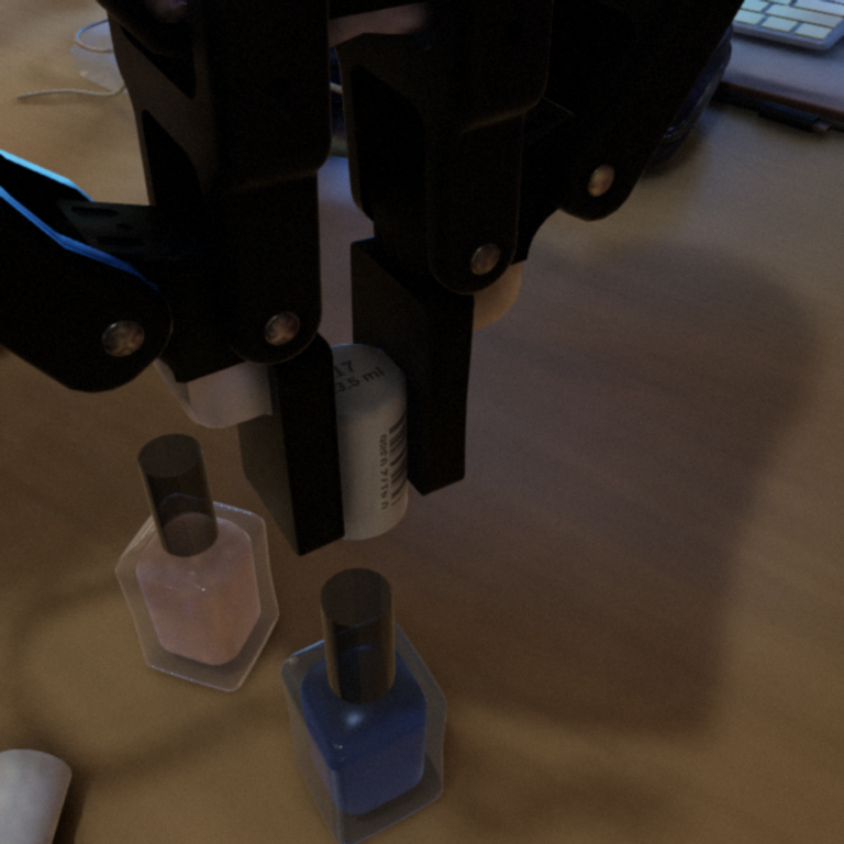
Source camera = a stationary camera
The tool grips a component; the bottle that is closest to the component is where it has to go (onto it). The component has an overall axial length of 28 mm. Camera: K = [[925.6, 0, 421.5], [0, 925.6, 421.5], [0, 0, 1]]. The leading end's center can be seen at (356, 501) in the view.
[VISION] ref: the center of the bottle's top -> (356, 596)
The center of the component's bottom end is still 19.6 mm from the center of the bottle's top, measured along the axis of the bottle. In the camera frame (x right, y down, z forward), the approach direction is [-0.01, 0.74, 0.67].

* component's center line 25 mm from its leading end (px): (350, 389)
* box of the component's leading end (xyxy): [305, 464, 407, 540]
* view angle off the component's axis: 42°
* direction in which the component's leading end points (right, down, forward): [-0.01, 0.73, 0.68]
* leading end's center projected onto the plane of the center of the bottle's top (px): (360, 574)
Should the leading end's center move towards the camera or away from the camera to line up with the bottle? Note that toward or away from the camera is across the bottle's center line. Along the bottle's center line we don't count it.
towards
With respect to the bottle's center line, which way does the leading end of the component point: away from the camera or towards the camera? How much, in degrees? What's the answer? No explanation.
away, 1°
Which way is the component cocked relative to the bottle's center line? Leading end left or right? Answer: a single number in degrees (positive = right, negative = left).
0
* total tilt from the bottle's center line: 1°
